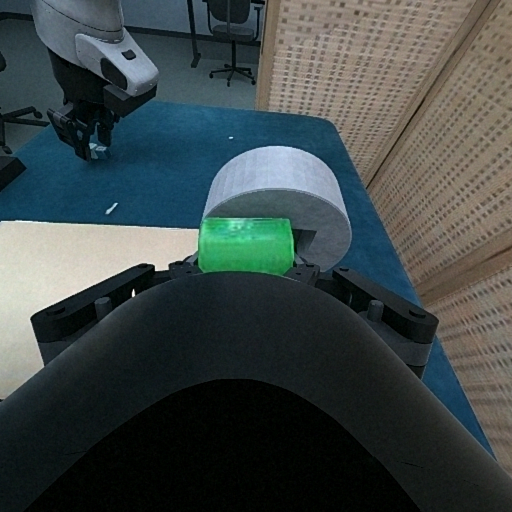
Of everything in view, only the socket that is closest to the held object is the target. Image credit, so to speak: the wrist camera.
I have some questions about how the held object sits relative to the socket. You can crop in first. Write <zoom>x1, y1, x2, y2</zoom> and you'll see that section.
<zoom>100, 110, 350, 360</zoom>
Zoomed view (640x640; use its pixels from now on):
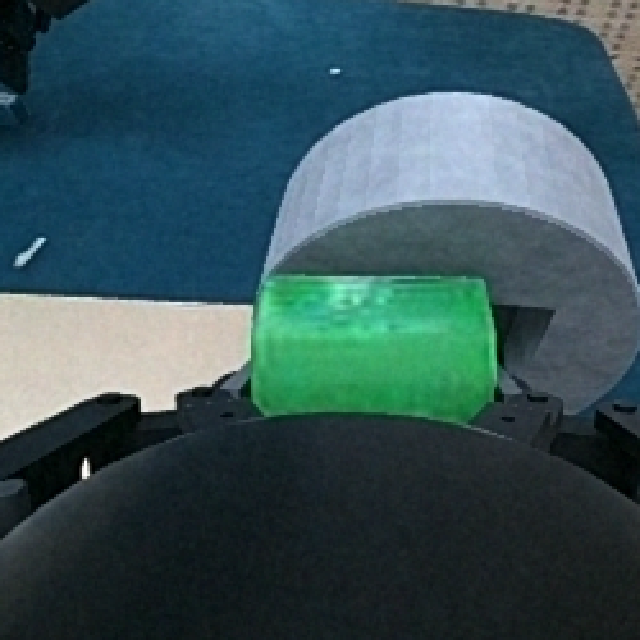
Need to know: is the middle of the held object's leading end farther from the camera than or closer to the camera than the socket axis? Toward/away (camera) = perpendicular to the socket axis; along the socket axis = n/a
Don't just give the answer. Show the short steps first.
Leading end at [375, 352], socket at [442, 358]
Gap along the axis ≈ 10.4 mm
Pushed straight in, it lands at [378, 327]
Its miss has a component of 27.7 px closer to the camera
Scale that way ≈ 1.78 px/mm
Offset = 27.7 / 1.78 = 15.6 mm
Answer: closer
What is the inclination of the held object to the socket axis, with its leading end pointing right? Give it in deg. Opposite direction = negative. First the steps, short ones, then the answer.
Leading end at [375, 352]
20 mm back along its center line: [375, 398]
If it were straight, that would be at [371, 404]
The difference has a component of 4.1 px right
At about 3.31 px/mm, that's 4.1 / 3.31 = 1.2 mm
Its rear end leans asin(1.2 / 20) = 3° that way, so its leading end points left
Answer: -3
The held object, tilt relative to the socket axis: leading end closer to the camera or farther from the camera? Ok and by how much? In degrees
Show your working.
Leading end at [375, 352]
20 mm back along its center line: [375, 398]
If it were straight, that would be at [371, 404]
The difference has a component of 5.6 px closer to the camera
At about 1.76 px/mm, that's 5.6 / 1.76 = 3.2 mm
Its rear end leans asin(3.2 / 20) = 9° that way, so its leading end points farther from the camera
Answer: 9° farther
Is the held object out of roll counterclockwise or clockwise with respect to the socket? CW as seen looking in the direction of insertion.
counterclockwise
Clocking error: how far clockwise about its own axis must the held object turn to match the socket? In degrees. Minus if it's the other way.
3
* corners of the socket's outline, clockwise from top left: [356, 291], [556, 309], [508, 409], [353, 396]
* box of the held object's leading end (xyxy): [264, 273, 484, 412]
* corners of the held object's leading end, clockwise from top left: [264, 273], [484, 276], [461, 412], [290, 411]
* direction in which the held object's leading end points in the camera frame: [-0.02, -0.72, 0.70]
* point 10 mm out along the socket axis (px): [442, 381]
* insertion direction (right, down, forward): [0.05, -0.82, 0.57]
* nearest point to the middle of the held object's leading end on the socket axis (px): [442, 381]
